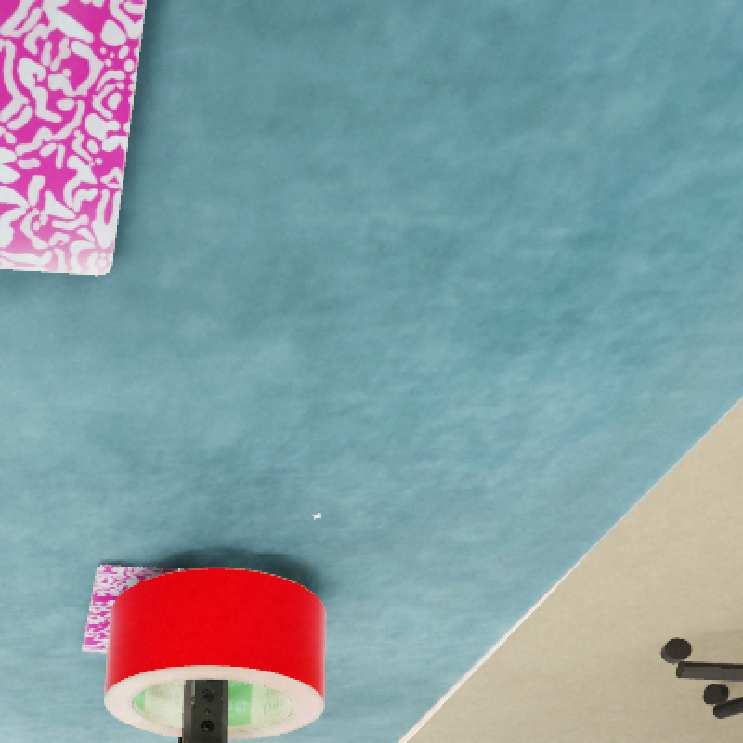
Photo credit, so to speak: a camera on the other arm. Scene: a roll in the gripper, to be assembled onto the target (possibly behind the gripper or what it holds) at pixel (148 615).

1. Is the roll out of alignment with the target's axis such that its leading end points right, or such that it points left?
right

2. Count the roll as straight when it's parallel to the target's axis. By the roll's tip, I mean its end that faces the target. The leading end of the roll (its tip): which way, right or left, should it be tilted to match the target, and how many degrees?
Left, 4°
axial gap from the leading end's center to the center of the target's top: 7.0 mm
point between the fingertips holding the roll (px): [203, 696]
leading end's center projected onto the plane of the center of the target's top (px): [215, 605]

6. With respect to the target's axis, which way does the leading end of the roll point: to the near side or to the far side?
near side
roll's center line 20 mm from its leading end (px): [214, 657]

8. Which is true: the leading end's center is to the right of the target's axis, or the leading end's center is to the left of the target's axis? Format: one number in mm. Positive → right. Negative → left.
32.4

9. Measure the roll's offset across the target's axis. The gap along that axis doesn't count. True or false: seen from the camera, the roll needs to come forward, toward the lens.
False

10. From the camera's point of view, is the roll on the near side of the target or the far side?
The near side.
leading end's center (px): [216, 618]
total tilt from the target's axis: 5°
